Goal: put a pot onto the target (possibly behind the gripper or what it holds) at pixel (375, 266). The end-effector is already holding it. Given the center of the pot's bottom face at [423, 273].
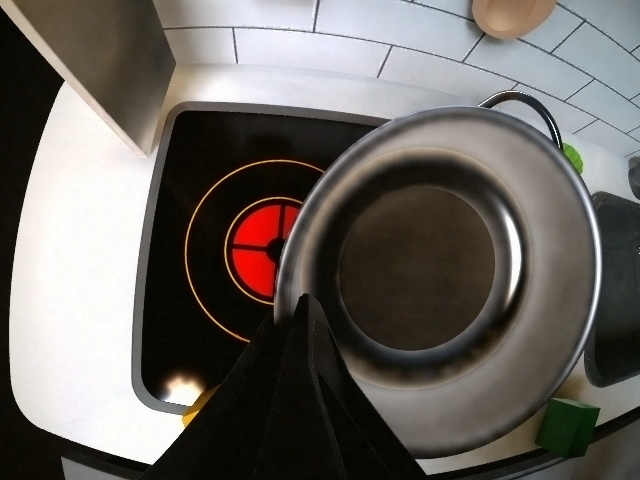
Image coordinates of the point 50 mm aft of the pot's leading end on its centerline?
[473, 305]

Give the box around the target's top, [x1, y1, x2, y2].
[141, 109, 535, 397]

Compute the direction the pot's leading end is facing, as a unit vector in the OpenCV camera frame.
[-0.02, -0.11, 0.99]

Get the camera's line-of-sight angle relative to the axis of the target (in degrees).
17°

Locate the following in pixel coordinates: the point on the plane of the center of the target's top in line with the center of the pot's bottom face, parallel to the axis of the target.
[392, 278]

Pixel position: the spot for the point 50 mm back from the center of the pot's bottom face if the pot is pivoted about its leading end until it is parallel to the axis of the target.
[486, 261]

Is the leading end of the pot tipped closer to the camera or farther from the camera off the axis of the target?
farther

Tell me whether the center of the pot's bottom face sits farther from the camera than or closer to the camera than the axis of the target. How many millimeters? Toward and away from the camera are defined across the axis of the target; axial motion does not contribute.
farther, 8.4 mm

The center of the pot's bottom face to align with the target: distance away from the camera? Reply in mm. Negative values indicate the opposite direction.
-8.4

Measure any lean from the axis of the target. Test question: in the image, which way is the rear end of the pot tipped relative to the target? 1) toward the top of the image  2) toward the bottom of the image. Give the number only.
2

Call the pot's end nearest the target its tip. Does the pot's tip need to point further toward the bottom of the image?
Yes

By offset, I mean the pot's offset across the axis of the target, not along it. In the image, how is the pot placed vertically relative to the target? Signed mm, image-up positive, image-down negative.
-9.0 mm

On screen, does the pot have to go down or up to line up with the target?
Up
